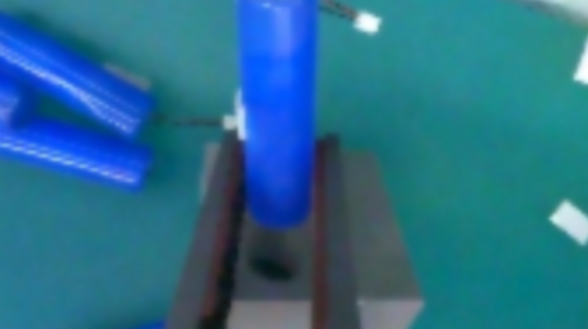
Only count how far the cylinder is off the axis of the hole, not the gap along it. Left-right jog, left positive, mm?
-2.5 mm

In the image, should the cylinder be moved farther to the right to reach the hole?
Yes

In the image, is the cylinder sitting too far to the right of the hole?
No

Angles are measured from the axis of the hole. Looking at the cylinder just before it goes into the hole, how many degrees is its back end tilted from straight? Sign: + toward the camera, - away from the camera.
-3°

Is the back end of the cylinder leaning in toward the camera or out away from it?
away

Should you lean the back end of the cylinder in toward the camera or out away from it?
toward

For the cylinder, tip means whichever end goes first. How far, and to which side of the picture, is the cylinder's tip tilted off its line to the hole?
12° to the right

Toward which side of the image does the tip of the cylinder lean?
Right
